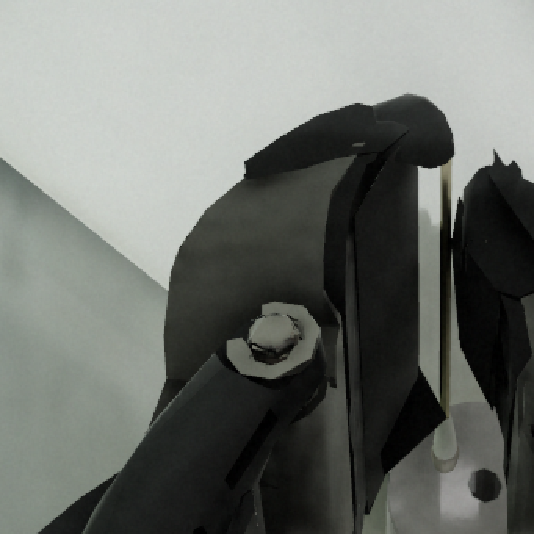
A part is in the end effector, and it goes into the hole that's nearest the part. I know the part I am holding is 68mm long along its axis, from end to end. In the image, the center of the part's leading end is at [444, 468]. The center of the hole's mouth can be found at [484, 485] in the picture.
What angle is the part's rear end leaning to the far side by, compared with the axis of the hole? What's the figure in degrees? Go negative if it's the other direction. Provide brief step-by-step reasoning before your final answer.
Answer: Leading end at [444, 468]
50 mm back along its center line: [446, 245]
If it were straight, that would be at [456, 262]
The difference has a component of 16.9 px to the far side
At about 3.7 px/mm, that's 16.9 / 3.7 = 4.6 mm
Its rear end leans asin(4.6 / 50) = 5° that way, so its leading end points to the near side
=> 5
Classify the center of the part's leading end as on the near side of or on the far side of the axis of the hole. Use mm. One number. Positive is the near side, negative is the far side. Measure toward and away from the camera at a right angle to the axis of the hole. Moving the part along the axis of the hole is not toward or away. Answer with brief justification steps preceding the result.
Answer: Leading end at [444, 468], hole at [484, 485]
Gap along the axis ≈ 4.9 mm
Pushed straight in, it lands at [443, 486]
Its miss has a component of 6.6 px to the near side
Scale that way ≈ 4.85 px/mm
Offset = 6.6 / 4.85 = 1.4 mm
=> 1.4
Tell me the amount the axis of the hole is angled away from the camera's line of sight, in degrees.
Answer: 36
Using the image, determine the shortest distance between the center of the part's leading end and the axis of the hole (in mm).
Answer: 8.3
